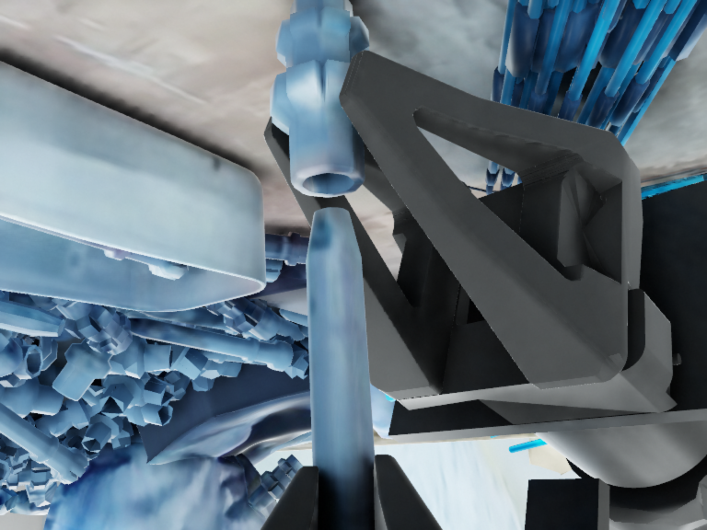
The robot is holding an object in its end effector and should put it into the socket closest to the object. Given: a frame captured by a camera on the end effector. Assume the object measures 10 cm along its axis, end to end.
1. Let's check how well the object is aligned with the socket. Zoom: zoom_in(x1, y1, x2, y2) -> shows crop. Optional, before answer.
zoom_in(170, 20, 570, 420)
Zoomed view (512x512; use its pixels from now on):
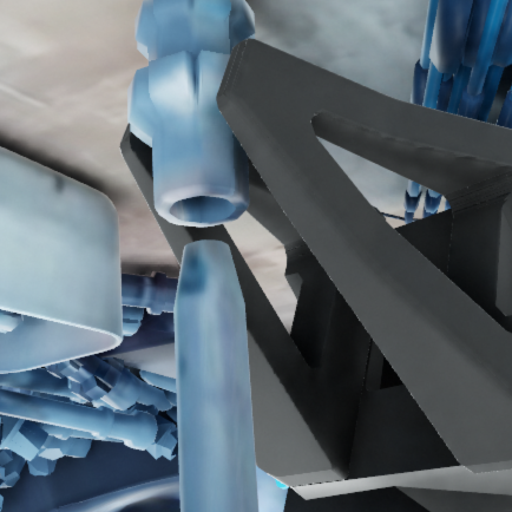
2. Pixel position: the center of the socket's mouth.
(202, 209)
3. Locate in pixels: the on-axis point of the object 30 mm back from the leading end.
(216, 451)
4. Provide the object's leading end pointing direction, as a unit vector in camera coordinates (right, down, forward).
[-0.06, -0.96, 0.28]
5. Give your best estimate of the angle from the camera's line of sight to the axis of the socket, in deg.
66 degrees
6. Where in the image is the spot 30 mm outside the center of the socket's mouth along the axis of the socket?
(211, 395)
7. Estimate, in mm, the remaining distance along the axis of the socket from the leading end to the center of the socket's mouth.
9.3 mm
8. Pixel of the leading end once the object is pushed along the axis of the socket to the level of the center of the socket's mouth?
(203, 190)
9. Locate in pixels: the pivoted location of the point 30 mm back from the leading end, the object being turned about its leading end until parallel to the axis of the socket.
(216, 451)
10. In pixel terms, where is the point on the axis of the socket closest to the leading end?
(205, 264)
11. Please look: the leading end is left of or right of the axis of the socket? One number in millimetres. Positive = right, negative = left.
0.3
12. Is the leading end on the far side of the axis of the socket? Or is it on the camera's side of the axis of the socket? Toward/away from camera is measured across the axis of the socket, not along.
Camera's side
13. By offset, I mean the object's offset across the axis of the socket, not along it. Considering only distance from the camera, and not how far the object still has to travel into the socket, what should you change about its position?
Move it farther from the camera
